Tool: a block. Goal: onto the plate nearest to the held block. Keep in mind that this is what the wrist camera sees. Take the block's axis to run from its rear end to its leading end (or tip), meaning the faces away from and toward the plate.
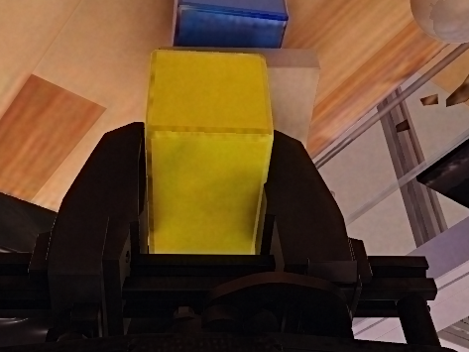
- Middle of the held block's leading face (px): (204, 136)
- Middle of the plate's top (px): (235, 128)
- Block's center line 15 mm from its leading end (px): (204, 176)
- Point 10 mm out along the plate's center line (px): (237, 154)
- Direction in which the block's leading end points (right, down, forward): [-0.05, -0.70, 0.71]
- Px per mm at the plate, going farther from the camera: 2.4
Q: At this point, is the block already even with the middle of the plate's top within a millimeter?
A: No
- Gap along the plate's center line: 4.7 mm
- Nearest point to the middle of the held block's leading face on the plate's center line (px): (236, 140)
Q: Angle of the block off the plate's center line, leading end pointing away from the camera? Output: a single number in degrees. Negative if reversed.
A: 1
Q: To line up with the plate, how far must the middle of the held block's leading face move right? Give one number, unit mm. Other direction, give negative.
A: 8.9
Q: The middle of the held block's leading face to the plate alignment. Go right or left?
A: Right
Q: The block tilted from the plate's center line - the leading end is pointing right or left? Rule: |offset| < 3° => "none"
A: none
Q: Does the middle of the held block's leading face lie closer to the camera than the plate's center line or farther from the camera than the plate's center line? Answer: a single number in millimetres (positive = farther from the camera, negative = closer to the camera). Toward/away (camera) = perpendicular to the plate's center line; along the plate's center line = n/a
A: -2.1
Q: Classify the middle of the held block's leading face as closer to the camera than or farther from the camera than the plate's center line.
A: Closer
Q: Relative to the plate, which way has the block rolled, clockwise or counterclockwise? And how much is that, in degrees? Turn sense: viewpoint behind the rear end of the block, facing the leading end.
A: 1° clockwise
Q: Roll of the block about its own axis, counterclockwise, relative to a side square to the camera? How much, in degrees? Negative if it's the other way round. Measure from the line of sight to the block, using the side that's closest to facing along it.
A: -2
